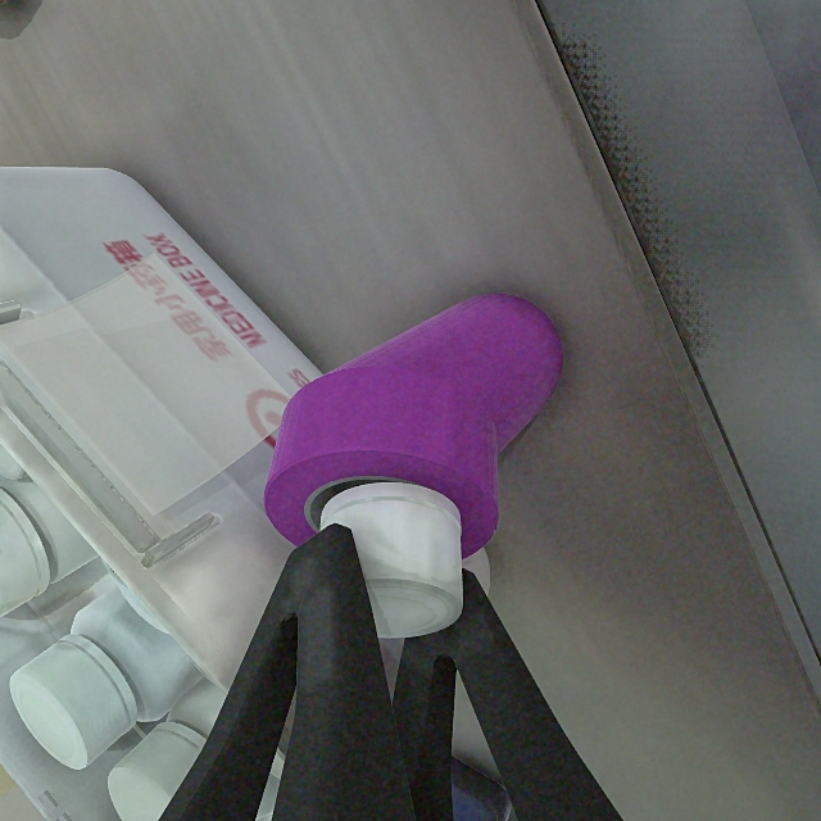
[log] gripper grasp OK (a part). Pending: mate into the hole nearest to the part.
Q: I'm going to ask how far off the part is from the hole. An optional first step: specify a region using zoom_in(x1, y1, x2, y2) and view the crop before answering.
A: zoom_in(250, 380, 540, 670)
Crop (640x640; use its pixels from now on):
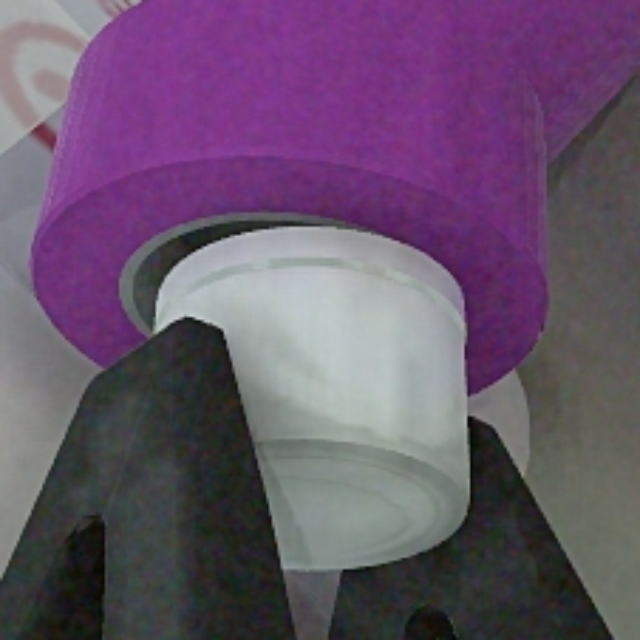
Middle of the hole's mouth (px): (287, 307)
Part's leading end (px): (311, 311)
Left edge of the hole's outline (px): (131, 292)
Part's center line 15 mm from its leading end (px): (307, 477)
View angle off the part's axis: 59.8°
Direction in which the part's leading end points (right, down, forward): [0.00, -0.77, 0.64]
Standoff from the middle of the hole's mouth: 1.4 mm
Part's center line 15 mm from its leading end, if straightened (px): (295, 476)
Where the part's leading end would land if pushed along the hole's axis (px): (312, 297)
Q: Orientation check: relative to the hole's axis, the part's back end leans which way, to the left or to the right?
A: Right
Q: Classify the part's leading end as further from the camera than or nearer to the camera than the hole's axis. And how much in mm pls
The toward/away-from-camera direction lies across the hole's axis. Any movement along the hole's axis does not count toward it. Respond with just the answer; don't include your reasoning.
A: Nearer, 2.1 mm
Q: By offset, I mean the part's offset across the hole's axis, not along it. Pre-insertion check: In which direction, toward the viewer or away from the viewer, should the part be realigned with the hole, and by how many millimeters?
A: Away from the viewer, 2.1 mm
